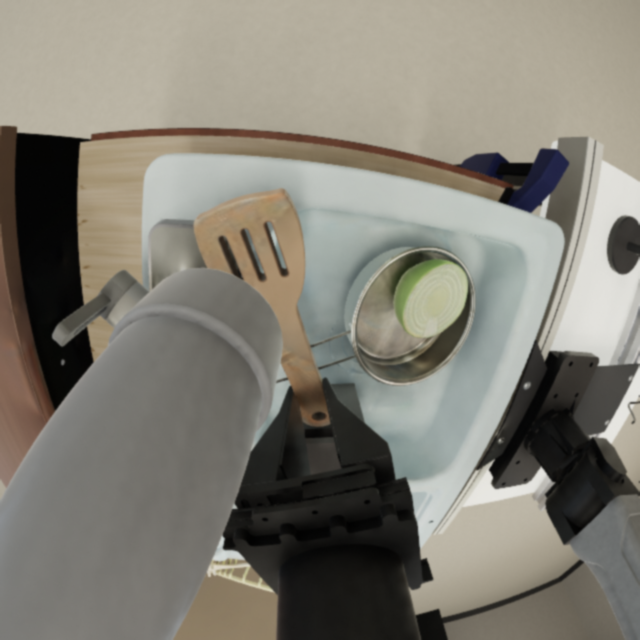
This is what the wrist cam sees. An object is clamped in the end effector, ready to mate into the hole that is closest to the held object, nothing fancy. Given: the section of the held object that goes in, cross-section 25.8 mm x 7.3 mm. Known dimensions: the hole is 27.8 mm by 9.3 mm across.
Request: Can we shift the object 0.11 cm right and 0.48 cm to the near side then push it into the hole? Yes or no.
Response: No. Tilt the object's rear end 13 deg right and 16 deg to the far side, pivoting on its leading end. Then make that move, and push it straight in.
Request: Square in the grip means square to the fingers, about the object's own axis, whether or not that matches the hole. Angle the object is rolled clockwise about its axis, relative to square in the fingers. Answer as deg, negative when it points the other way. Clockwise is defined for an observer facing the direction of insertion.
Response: 3
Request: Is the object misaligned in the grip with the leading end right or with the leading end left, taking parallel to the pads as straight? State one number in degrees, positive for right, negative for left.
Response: 0
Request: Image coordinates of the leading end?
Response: [323, 422]
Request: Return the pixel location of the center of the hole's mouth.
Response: [324, 432]
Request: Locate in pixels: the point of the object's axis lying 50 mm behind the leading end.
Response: [304, 377]
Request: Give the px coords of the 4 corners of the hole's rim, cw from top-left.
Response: [304, 429], [343, 427], [345, 436], [304, 438]
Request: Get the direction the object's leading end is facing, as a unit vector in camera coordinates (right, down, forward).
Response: [0.22, 0.75, 0.62]
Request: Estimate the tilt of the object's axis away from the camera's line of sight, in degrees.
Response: 35 deg
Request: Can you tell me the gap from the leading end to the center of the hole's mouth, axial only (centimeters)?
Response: 0.58 cm
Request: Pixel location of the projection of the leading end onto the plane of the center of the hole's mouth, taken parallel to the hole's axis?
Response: [323, 428]
